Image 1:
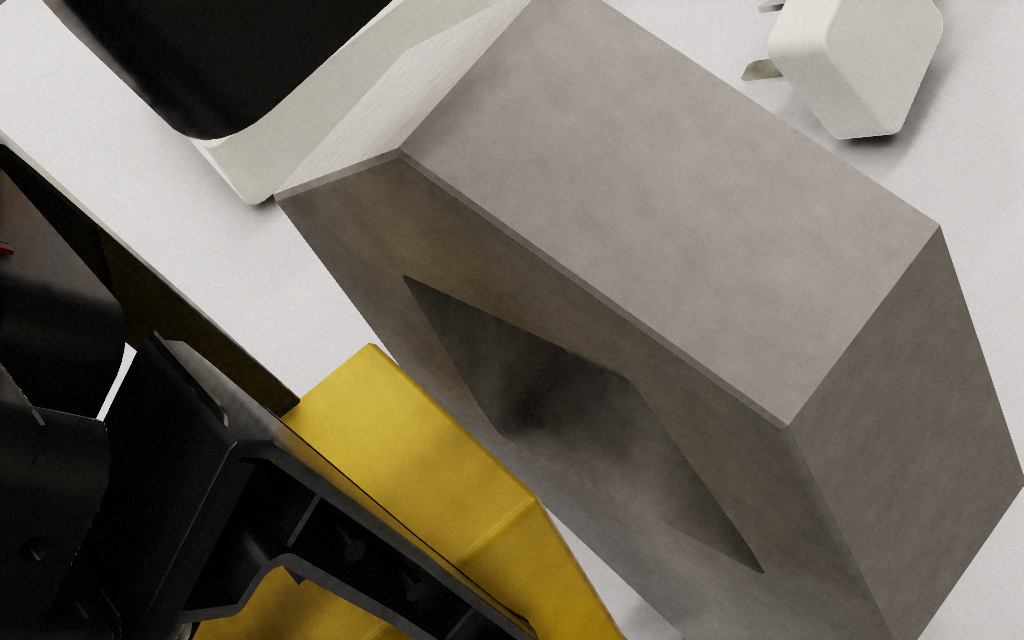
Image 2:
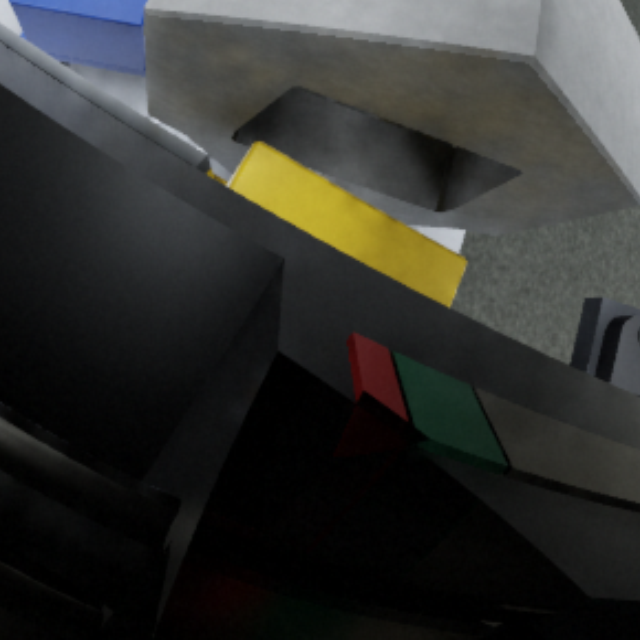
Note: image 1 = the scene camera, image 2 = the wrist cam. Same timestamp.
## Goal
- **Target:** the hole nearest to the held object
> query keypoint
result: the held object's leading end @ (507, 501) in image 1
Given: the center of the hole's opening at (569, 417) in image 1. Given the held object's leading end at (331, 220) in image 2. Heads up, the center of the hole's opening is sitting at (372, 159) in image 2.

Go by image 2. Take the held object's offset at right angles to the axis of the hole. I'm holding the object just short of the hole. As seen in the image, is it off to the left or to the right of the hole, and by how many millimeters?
To the left, 4.9 mm

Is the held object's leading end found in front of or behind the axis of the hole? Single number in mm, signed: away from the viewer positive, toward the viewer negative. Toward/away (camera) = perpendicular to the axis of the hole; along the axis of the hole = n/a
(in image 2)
4.1

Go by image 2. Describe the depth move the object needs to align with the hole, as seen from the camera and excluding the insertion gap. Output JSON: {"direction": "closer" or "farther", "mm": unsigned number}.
{"direction": "closer", "mm": 4.1}

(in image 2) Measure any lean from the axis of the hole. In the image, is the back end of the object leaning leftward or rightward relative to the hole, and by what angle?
Leftward, 10°

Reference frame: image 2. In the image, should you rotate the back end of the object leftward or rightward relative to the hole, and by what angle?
Rightward, 10°

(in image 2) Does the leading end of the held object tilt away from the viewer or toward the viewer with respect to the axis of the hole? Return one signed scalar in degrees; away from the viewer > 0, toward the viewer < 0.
6

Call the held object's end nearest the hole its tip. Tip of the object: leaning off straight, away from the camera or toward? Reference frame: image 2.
Away

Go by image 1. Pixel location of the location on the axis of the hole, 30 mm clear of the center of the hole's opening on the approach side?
(437, 581)

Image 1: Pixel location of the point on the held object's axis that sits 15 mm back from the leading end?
(427, 569)

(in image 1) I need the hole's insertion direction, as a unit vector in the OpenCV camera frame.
[0.62, -0.73, 0.29]

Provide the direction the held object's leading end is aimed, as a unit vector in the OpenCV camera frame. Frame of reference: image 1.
[0.76, -0.63, 0.19]

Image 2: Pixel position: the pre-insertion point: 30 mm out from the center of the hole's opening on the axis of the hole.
(334, 302)

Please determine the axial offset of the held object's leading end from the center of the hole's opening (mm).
13.8

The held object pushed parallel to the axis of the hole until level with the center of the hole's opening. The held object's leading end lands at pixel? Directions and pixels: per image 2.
(348, 159)

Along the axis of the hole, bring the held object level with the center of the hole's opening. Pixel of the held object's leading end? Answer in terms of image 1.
(565, 429)
